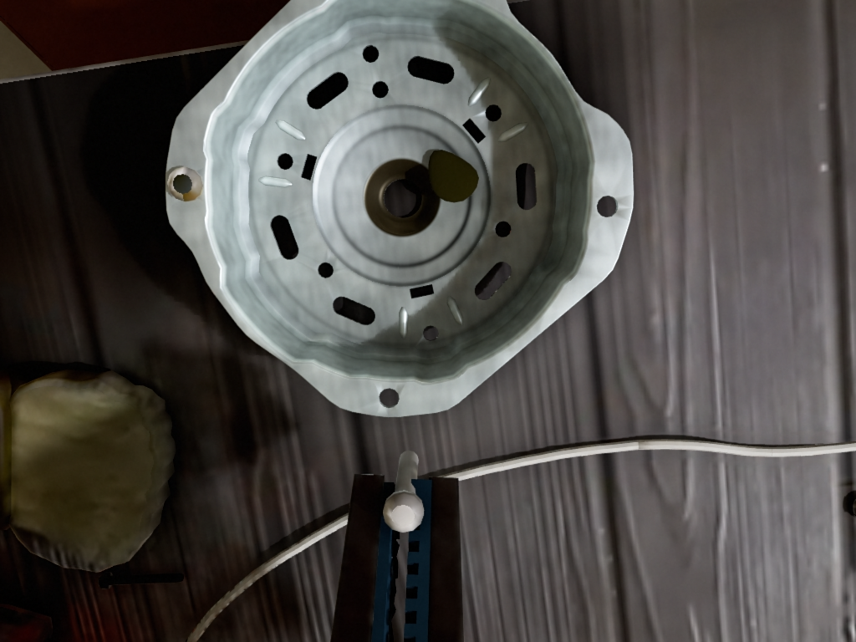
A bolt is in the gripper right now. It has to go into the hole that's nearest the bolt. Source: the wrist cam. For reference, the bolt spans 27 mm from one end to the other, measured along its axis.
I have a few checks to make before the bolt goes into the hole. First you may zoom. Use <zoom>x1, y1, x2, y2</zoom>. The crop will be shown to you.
<zoom>290, 360, 510, 580</zoom>
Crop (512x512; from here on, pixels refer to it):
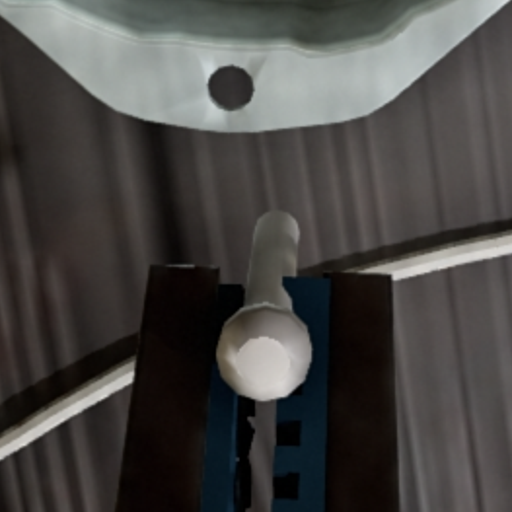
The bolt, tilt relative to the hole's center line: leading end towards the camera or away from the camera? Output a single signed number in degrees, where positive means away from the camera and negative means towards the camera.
0
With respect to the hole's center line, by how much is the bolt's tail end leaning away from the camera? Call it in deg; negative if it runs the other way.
0
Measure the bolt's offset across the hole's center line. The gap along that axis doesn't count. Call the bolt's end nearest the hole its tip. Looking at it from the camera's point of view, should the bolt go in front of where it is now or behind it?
front
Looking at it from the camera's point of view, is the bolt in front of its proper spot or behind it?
behind
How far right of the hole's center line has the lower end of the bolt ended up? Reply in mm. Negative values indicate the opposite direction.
+6.3
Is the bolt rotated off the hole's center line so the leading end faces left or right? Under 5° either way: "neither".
neither
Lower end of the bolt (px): (277, 228)
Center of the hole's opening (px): (230, 88)
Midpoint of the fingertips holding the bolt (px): (271, 334)
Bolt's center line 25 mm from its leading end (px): (264, 348)
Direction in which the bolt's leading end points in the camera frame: [0.01, -0.16, 0.99]
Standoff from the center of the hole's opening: 8.8 mm
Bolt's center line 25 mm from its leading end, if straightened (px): (268, 349)
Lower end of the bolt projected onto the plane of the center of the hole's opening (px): (279, 195)
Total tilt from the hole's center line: 1°
